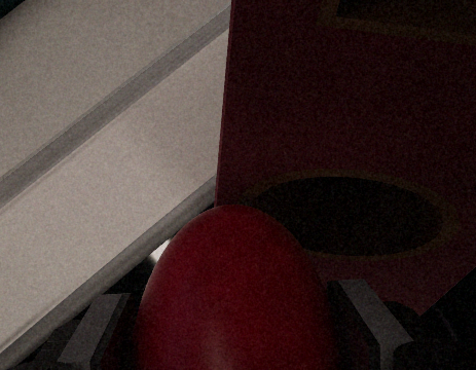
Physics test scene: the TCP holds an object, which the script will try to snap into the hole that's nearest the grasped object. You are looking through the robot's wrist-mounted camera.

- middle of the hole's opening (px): [343, 220]
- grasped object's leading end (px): [232, 209]
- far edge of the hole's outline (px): [334, 254]
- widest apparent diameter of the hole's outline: 192 px
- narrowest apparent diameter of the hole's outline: 78 px
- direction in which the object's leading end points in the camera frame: [0.02, -0.89, 0.46]
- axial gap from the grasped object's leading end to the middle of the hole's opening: 2.0 mm
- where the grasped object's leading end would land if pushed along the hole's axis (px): [234, 201]
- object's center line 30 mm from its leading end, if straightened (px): [211, 354]
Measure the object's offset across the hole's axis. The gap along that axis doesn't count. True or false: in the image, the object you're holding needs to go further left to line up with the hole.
False
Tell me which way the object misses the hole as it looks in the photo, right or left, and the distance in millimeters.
Left, 22.8 millimeters
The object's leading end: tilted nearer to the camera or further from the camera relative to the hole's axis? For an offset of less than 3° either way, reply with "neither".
neither
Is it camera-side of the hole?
Yes.
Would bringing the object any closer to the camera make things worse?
Yes
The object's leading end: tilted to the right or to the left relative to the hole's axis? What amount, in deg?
left, 9°
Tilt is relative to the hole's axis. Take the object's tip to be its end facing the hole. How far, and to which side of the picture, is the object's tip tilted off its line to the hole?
9° to the left
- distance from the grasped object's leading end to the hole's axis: 23.1 mm
